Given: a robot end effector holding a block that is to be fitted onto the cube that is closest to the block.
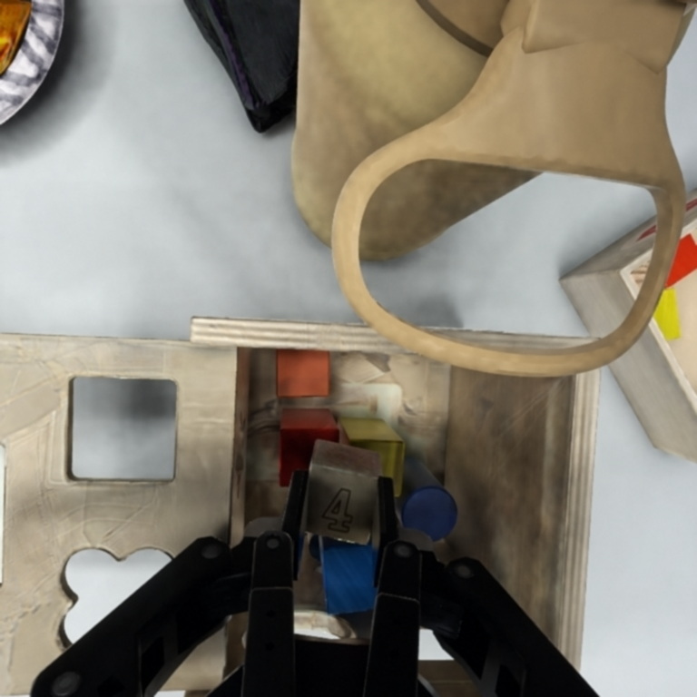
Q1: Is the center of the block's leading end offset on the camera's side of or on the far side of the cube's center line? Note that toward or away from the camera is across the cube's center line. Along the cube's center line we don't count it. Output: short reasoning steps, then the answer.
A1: Leading end at (341, 475), cube at (309, 458)
Gap along the axis ≈ 19.9 mm
Pushed straight on, it lands at (337, 462)
Its miss has a component of 11.1 px away from the camera
Scale that way ≈ 2.02 px/mm
Offset = 11.1 / 2.02 = 5.5 mm
=> Far side

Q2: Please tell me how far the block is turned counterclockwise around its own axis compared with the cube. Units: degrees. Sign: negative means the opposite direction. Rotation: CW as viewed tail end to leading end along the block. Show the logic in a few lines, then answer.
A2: Across its leading end, its midline runs from (309, 468) to (372, 482)
Matched to the cube, that would run from (308, 474) to (373, 476)
So it's rolled about 11° clockwise
=> -11

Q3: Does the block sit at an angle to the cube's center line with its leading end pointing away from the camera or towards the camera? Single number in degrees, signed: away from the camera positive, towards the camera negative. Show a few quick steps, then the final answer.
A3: If it were straight, the block would be seen about 19° from end-on
It's seen about 25° from end-on
Its tail end leans 25 - 19 = 6° away from the camera, so its leading end points towards the camera
=> -6

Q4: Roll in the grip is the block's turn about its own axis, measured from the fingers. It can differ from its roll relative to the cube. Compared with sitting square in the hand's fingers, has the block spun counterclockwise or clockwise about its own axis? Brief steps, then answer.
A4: Across its leading end, its midline runs from (309, 468) to (372, 482)
Square in the fingers, that would run from (308, 472) to (373, 477)
So it's rolled about 8° clockwise
=> Clockwise

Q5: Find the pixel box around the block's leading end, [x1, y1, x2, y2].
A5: [302, 438, 380, 511]

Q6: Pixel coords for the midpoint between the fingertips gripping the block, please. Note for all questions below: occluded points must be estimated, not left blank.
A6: (341, 490)

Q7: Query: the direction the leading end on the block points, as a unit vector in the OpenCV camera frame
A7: [0.00, -0.18, 0.98]

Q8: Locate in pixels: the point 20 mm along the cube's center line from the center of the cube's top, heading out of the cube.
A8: (311, 470)

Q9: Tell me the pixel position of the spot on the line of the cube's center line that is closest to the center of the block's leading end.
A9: (311, 470)
